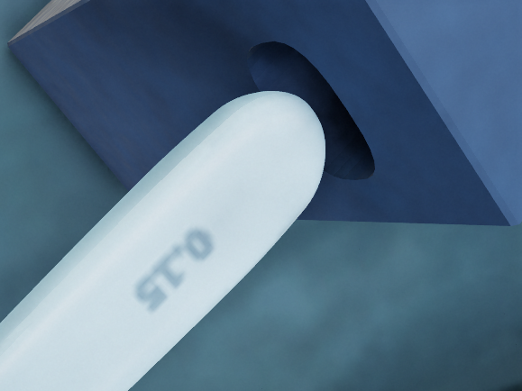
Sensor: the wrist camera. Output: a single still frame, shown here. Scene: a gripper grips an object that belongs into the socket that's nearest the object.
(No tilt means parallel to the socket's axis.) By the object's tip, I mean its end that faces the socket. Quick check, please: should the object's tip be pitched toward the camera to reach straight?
No
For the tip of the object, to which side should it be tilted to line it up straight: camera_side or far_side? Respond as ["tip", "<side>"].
["tip", "far_side"]
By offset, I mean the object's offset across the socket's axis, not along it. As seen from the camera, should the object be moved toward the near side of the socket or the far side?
far
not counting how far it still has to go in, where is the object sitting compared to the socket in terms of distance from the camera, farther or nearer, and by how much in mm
nearer, 3 mm
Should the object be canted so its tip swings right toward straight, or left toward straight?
Left
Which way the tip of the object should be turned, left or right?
It should be turned to the left.
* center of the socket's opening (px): (310, 114)
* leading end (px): (311, 110)
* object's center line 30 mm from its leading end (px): (109, 302)
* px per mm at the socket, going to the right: 9.0
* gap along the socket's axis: 1 mm
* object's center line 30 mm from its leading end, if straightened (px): (123, 309)
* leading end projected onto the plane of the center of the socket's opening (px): (320, 101)
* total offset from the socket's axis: 3 mm
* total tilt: 7°
